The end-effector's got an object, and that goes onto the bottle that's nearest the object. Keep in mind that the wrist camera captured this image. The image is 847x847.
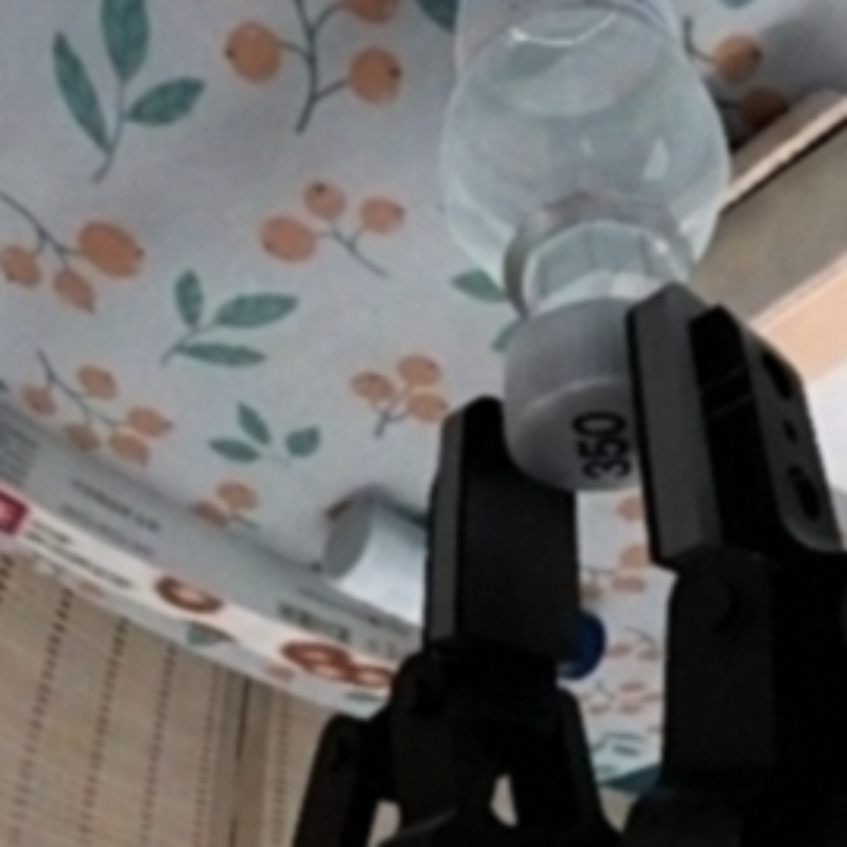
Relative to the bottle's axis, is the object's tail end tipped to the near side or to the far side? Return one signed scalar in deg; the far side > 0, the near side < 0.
7.9
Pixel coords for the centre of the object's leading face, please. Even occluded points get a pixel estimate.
x=601, y=362
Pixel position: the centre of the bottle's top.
x=608, y=331
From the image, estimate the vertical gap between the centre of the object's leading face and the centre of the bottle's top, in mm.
6.4 mm
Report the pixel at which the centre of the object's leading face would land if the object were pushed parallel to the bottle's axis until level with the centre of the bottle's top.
x=597, y=333
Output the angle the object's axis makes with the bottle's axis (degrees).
7.9°
